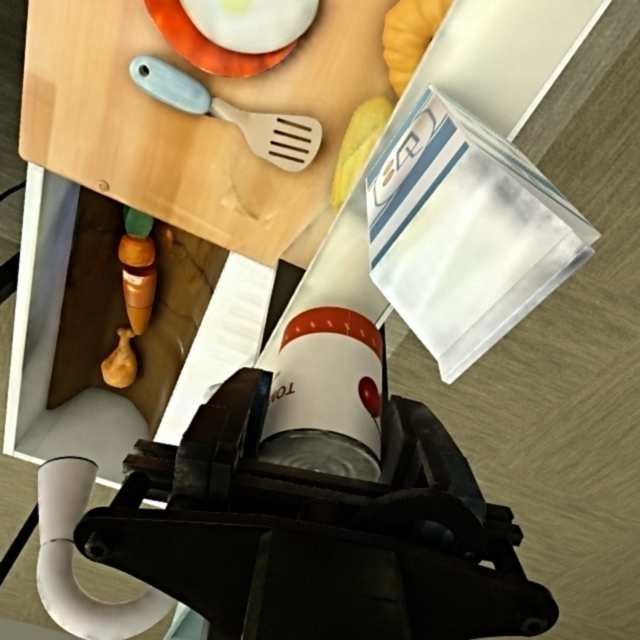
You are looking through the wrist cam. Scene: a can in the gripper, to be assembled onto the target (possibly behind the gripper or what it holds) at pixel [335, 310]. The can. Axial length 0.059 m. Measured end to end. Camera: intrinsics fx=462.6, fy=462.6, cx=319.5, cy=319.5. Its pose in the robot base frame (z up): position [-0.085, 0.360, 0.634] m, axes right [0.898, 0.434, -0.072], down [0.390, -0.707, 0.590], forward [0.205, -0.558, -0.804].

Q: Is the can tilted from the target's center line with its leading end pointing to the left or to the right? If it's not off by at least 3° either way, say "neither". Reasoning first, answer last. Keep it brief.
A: Leading end at (332, 343)
50 mm back along its center line: (320, 449)
If it were straight, that would be at (324, 439)
The difference has a component of 3.3 px to the left
At about 3.0 px/mm, that's 3.3 / 3.0 = 1.1 mm
Its rear end leans asin(1.1 / 50) = 1° that way, so its leading end points to the right
Answer: neither
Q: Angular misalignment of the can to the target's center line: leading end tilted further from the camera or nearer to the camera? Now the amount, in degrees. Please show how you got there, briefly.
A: If it were straight, the can would be seen about 39° from end-on
It's seen about 46° from end-on
Its rear end leans 46 - 39 = 7° further from the camera, so its leading end points nearer to the camera
Answer: nearer, 7°
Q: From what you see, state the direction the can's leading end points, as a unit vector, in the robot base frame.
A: [-0.03, 0.12, -0.99]
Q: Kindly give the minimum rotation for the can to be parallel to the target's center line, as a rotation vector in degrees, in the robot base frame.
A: [-7, -2, 0]
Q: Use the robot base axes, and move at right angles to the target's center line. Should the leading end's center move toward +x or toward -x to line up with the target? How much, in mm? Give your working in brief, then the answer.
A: Move to the right ≈ 0.4 mm, along [0.92, 0.39, 0.00]
Move further from the camera ≈ 0.1 mm, along [0.39, -0.92, 0.00]
x: 0.4 × 0.92 + 0.1 × 0.39 = 0.4 mm
Answer: +x, 0.4 mm
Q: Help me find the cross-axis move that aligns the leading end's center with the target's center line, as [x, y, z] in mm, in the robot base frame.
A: [0.4, 0.1, 0.0]
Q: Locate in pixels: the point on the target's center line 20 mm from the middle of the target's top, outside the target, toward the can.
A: (333, 337)
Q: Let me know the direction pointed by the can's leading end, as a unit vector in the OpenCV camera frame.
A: [0.10, -0.68, 0.73]
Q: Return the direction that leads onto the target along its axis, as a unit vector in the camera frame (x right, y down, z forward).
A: [0.07, -0.59, 0.80]
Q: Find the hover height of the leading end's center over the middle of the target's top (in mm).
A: 24.1 mm
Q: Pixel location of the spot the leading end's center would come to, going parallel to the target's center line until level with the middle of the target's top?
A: (334, 310)
